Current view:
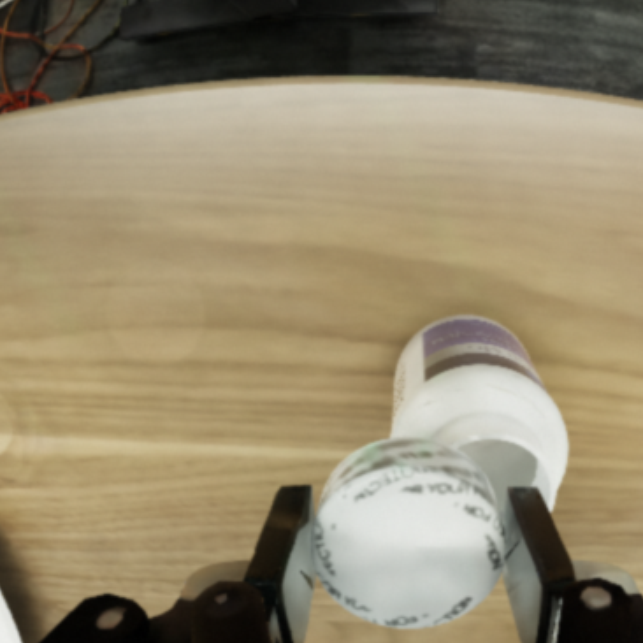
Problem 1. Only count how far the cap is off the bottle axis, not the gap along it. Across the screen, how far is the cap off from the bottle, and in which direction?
18 mm to the left
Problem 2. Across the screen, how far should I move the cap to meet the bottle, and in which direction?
18 mm to the right
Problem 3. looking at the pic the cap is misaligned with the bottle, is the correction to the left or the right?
to the right
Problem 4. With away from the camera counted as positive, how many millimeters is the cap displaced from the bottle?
1 mm
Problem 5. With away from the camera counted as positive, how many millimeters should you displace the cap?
-1 mm
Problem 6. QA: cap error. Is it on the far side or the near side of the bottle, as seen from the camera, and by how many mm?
Far side, 1 mm
